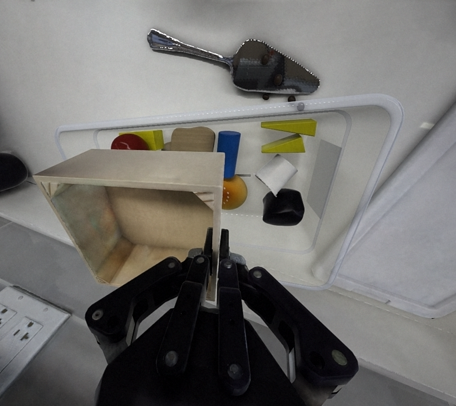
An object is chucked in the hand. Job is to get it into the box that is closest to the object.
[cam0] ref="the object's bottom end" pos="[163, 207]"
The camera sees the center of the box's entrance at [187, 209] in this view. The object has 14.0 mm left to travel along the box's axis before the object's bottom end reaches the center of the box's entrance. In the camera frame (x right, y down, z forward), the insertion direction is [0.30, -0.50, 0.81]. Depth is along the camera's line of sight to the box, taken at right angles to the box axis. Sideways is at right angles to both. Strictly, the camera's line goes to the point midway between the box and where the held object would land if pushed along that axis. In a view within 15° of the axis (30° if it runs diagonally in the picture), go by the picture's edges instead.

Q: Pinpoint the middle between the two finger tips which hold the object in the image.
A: [216, 236]
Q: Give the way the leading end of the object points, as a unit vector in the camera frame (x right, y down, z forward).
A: [0.16, -0.56, 0.81]
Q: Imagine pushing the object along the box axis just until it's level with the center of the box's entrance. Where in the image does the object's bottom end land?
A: [168, 201]
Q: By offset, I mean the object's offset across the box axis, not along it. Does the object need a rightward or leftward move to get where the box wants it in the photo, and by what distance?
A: Rightward, 23.4 mm
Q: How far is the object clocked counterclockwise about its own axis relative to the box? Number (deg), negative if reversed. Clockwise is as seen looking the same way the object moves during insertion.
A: -5.5
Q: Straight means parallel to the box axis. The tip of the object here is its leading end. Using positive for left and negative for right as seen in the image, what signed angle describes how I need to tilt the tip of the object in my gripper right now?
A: -8.9°
